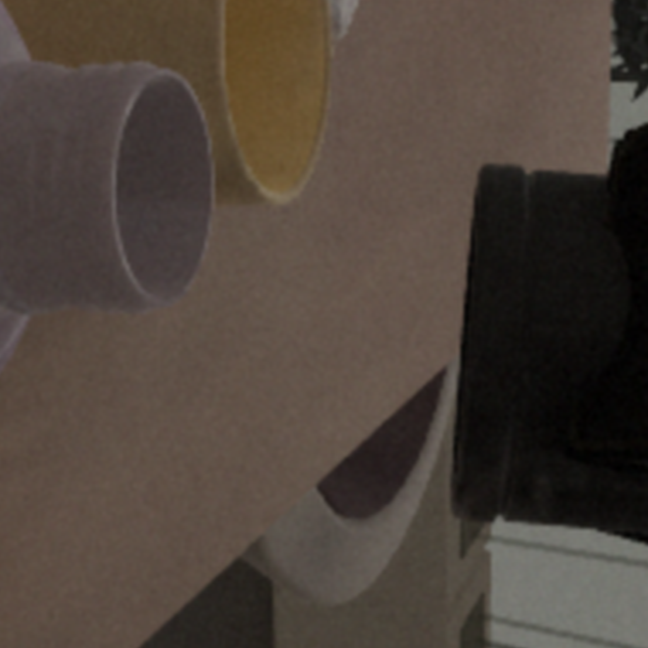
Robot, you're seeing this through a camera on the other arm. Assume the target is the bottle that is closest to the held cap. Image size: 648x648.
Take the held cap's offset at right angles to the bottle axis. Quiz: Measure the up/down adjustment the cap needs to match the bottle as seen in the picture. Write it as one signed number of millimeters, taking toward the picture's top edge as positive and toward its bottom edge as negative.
+13 mm
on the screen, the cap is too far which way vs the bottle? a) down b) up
a
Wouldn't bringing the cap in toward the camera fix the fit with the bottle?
No
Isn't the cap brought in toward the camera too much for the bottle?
Yes
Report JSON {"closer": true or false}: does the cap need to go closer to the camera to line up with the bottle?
{"closer": false}
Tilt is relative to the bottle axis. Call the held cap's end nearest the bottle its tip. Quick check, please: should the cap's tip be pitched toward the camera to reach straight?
No
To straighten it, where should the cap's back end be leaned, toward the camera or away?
It should be leaned toward the camera.
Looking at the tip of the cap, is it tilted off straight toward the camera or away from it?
Toward
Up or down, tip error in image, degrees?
Up 2°
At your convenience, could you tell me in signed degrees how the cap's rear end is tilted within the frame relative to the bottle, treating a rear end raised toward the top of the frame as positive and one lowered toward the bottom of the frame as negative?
-2°
